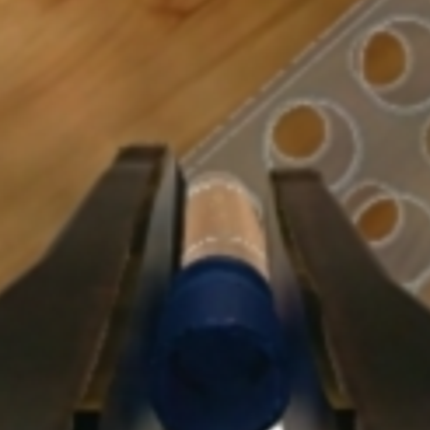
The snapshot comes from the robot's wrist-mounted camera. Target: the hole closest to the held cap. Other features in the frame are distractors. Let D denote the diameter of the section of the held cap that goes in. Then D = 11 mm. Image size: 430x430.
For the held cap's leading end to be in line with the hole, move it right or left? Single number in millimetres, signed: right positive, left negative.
1
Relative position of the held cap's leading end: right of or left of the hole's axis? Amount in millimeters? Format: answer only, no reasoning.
1 mm left
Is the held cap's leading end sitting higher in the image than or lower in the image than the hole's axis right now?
higher
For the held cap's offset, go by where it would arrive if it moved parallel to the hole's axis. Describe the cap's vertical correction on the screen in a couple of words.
Move it down
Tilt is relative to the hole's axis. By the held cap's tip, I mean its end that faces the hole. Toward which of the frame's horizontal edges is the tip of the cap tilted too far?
Toward the top edge
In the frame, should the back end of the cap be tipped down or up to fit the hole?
up
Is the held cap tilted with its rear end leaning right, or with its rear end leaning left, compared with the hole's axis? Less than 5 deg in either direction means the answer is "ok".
ok
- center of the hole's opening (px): [224, 289]
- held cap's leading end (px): [219, 297]
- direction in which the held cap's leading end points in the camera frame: [0.03, -0.19, 0.98]
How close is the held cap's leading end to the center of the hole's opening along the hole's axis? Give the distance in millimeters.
Unclear from nearly end-on: roughly 2 to 19 mm. A look from the side would help.
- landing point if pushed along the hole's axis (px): [219, 269]
